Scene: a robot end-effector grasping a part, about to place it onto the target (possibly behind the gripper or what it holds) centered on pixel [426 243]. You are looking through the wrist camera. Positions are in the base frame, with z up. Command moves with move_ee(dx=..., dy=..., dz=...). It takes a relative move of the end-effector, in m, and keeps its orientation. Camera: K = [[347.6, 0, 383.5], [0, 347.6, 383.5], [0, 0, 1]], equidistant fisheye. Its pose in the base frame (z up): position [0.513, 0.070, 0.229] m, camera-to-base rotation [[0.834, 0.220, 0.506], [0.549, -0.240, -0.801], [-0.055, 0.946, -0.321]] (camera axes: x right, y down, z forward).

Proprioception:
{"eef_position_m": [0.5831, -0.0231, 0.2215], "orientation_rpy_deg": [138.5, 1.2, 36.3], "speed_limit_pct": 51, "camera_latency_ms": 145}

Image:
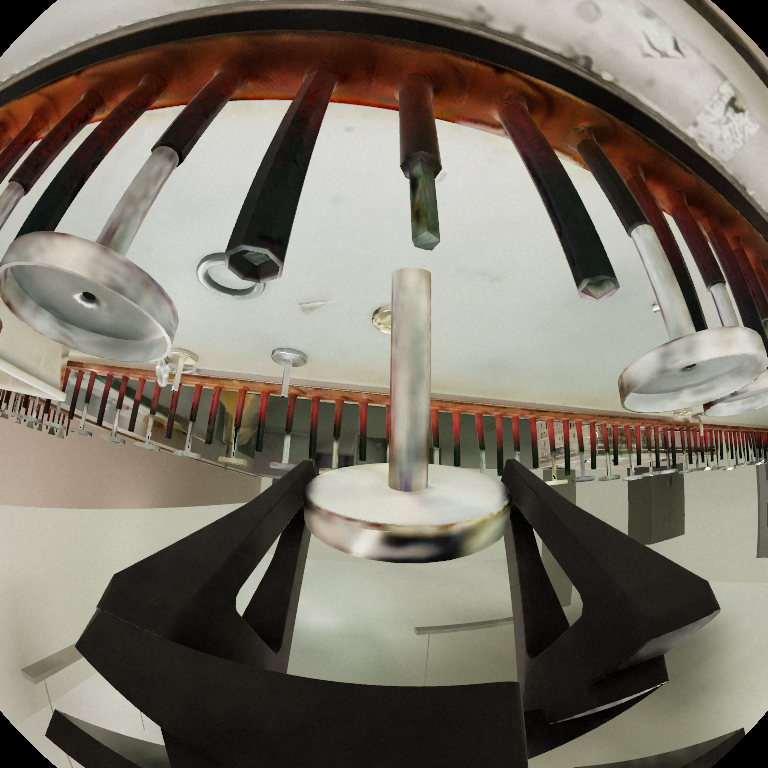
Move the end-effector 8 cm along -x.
move_ee(dx=-0.0800, dy=0.0000, dz=0.0000)
